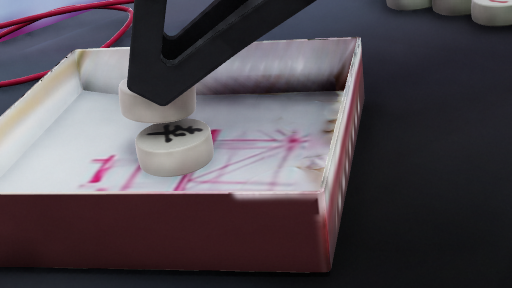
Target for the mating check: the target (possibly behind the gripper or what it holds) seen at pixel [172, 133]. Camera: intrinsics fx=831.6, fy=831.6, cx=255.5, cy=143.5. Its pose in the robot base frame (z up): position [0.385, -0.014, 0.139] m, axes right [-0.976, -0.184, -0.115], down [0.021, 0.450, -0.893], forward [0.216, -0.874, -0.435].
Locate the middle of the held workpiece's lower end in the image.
(158, 110)
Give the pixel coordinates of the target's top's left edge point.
(134, 139)
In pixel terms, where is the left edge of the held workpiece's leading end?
(120, 113)
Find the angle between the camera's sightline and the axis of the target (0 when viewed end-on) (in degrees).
66°
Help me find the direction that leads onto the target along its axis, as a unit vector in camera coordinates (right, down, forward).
[0.12, 0.89, 0.44]
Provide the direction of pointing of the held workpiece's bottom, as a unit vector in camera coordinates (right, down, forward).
[0.01, 0.92, 0.38]
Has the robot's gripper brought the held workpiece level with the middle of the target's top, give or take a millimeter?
No
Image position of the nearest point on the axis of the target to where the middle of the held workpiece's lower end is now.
(169, 117)
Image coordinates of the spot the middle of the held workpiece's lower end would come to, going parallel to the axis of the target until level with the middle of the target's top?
(161, 126)
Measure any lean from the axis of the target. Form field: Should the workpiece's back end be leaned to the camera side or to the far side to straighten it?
The back end should be leaned 2° to the camera side.
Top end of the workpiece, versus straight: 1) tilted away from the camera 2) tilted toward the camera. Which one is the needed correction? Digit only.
2
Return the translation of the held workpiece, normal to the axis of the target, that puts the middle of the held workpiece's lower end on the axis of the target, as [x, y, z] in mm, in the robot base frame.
[-5.9, 6.2, 0.0]
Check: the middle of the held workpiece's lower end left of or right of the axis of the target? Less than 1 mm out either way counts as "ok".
Left
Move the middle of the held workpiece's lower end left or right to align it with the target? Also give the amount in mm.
Right, 3 mm
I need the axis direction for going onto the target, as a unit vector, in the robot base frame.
[0.00, 0.00, -1.00]
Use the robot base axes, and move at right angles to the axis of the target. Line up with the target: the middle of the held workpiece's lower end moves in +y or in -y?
+y
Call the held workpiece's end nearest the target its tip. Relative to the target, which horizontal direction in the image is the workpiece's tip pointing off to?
Left
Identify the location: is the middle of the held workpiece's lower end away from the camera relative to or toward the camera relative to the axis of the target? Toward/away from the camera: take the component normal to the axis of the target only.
Away
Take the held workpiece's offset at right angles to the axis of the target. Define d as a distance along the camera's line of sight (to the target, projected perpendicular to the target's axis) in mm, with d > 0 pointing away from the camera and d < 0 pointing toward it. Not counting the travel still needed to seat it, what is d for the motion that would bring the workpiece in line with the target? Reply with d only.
-8
